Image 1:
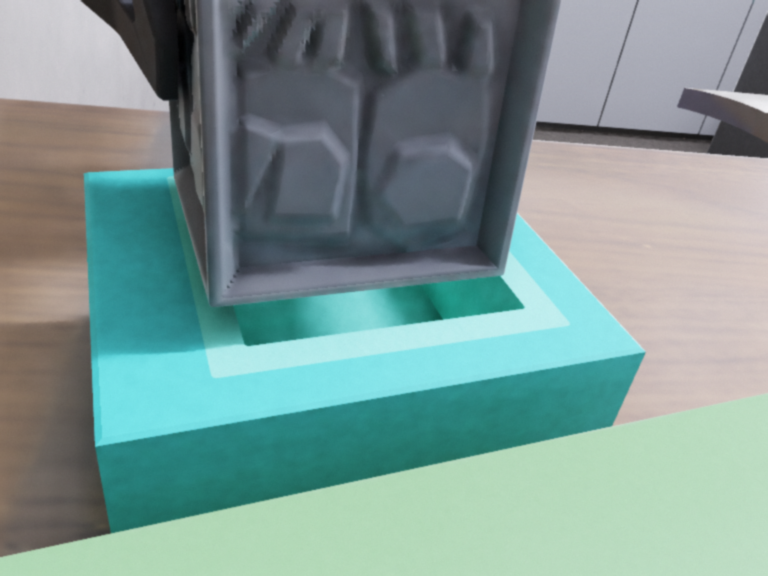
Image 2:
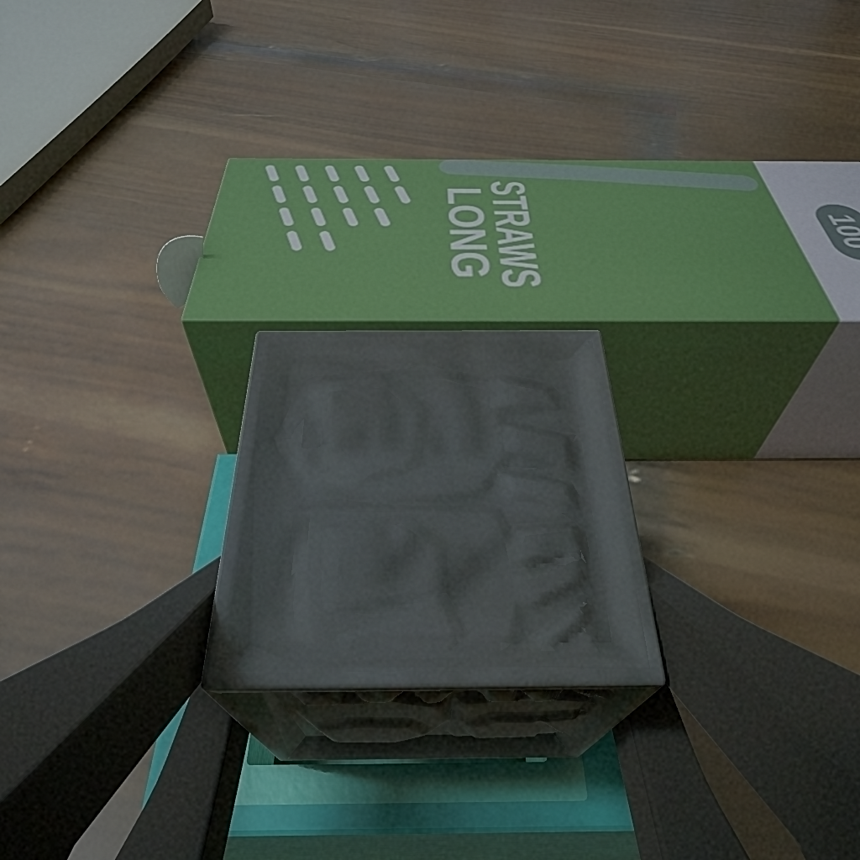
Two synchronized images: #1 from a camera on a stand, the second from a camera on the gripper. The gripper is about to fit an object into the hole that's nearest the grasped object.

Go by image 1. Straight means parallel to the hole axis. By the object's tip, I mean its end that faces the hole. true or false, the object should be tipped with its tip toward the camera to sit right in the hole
false
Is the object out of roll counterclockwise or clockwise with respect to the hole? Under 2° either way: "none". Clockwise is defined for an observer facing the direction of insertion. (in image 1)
none
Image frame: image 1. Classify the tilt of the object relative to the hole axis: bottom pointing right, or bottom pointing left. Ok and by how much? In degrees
right, 2°
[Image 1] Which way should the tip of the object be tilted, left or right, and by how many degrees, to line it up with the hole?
Left, 2 degrees
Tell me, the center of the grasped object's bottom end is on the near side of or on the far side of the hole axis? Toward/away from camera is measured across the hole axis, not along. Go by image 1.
near side
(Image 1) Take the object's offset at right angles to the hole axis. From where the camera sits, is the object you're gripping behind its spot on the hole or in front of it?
In front
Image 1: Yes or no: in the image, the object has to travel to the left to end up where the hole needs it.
No
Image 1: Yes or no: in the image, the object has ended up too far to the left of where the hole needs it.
Yes
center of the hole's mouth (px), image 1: (350, 244)
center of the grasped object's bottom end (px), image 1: (325, 223)
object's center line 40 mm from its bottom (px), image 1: (337, 14)
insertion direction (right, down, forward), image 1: [-0.12, 0.80, 0.59]
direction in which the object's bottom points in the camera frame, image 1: [-0.09, 0.85, 0.51]
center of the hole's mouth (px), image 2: (399, 620)
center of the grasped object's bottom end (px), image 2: (428, 611)
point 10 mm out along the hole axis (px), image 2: (398, 599)
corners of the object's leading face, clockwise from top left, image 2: (303, 492), (549, 490), (580, 757), (278, 761)
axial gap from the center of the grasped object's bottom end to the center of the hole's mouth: 5.3 mm
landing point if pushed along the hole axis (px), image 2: (427, 622)
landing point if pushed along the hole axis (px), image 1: (323, 245)
